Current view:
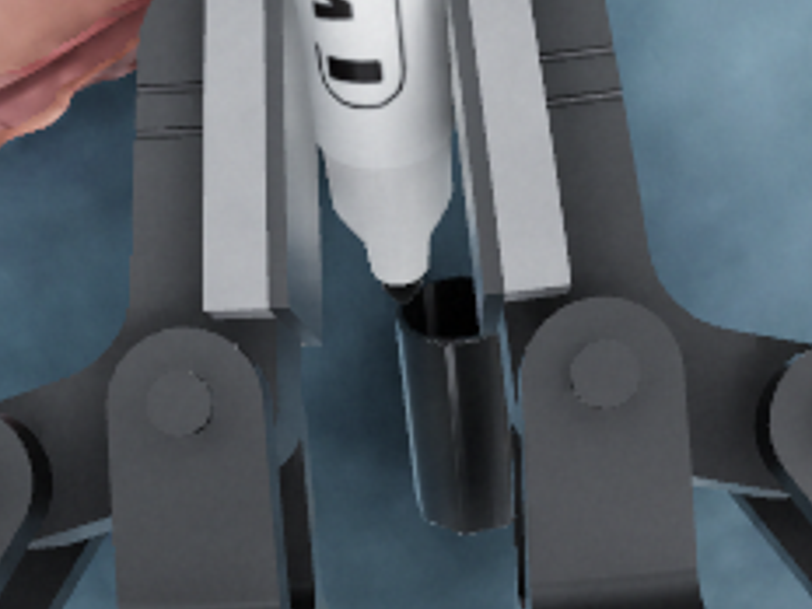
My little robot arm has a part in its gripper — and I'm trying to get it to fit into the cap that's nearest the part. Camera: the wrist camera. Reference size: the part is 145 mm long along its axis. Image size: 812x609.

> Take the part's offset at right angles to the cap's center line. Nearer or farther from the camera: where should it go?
farther
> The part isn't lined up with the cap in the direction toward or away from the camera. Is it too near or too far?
Too near
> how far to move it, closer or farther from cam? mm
farther, 1.9 mm
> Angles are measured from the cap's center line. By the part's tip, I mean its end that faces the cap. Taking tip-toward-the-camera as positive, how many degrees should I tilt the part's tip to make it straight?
14 degrees
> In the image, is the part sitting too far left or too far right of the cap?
Left
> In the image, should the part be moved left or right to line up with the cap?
Right
